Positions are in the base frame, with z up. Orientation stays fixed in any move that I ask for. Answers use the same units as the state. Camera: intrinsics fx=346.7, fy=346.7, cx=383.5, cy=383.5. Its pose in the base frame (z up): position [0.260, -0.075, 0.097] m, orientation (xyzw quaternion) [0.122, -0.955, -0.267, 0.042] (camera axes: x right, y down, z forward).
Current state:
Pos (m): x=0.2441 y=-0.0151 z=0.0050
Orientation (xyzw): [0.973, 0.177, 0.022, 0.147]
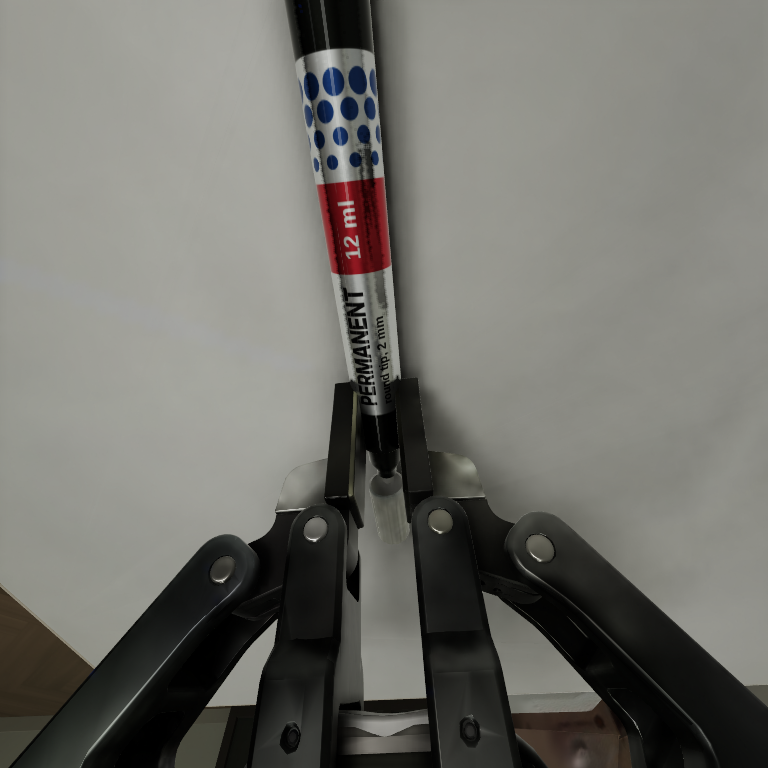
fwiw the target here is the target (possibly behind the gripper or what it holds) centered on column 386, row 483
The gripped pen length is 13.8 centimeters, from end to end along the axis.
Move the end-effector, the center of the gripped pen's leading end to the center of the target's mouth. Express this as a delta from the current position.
x=0.0006 y=0.0004 z=-0.0003
